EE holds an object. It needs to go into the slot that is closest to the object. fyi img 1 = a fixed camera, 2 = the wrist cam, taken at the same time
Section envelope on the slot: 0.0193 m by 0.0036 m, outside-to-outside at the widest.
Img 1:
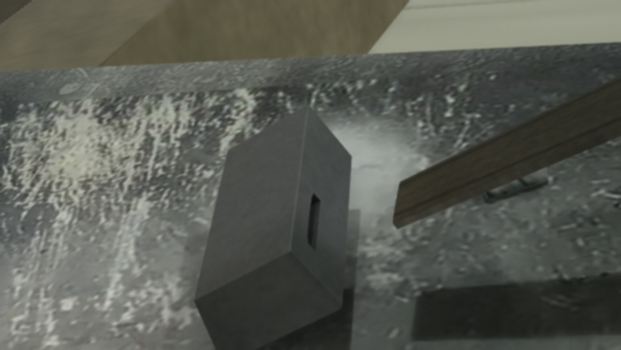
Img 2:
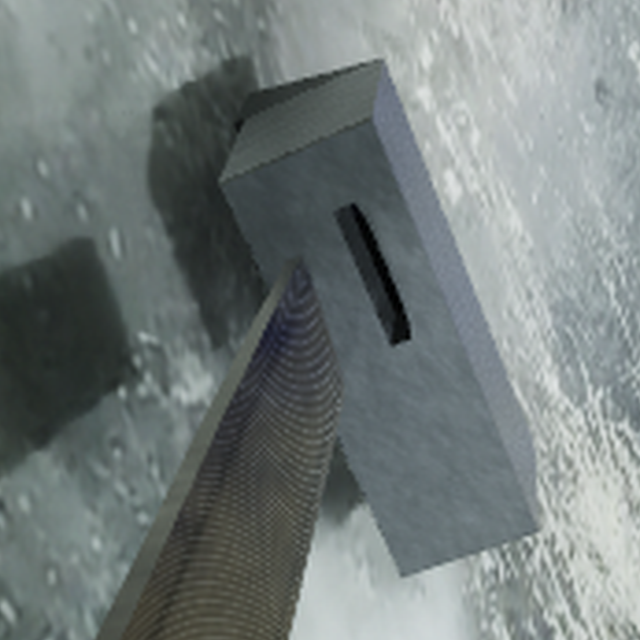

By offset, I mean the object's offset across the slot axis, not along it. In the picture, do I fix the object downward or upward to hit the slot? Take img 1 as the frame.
Fix it upward in the picture.

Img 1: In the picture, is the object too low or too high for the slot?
It's too low in the picture.

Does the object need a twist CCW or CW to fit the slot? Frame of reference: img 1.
It needs a 6° twist CCW.

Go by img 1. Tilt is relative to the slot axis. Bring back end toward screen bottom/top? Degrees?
Toward screen top, 2°

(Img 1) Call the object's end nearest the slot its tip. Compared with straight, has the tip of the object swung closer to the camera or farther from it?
farther
